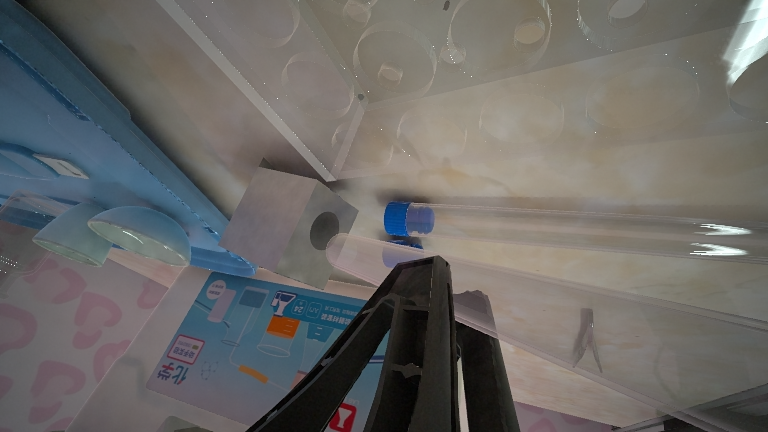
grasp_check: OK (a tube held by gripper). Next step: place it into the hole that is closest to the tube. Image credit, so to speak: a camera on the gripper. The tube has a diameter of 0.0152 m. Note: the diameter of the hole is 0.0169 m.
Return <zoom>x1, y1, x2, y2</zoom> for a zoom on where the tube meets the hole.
<zoom>280, 140, 510, 370</zoom>
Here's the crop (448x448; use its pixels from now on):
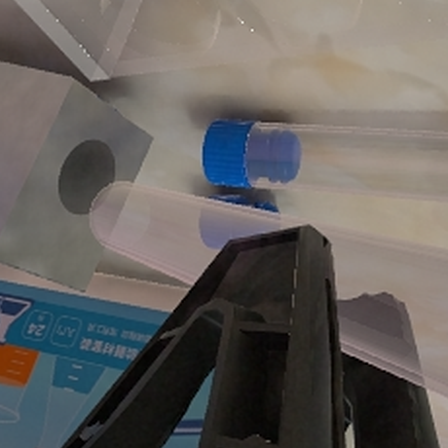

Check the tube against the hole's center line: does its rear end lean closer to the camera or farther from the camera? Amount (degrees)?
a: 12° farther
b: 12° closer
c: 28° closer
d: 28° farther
c

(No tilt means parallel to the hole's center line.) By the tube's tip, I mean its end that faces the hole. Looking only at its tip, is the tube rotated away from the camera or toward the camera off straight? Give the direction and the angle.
Away from the camera, 28°

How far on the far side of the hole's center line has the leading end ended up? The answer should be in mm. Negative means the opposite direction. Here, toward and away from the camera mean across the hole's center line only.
7

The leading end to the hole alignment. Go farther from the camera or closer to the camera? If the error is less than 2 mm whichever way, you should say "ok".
closer
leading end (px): (122,215)
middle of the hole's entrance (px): (88,177)
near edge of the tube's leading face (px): (91,205)
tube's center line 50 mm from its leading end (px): (240,253)
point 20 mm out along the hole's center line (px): (157,200)
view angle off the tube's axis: 23°
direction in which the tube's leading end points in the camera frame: [-0.47, -0.03, 0.88]
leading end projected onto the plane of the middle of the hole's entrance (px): (100,207)
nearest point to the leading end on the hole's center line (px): (110,184)
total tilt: 28°
